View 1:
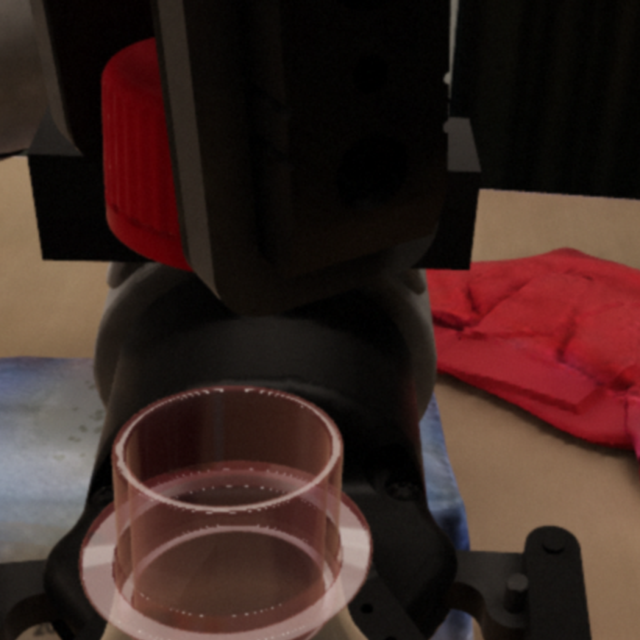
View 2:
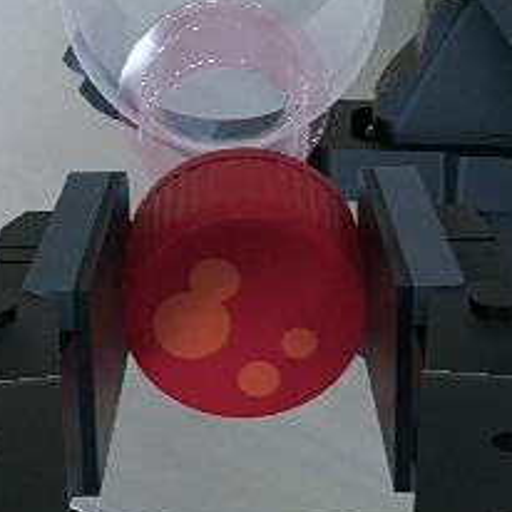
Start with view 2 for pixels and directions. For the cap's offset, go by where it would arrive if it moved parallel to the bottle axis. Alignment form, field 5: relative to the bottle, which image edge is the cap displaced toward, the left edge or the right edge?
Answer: Right edge
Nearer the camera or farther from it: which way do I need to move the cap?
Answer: Nearer the camera.
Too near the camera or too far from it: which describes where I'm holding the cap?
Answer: Too far from it.
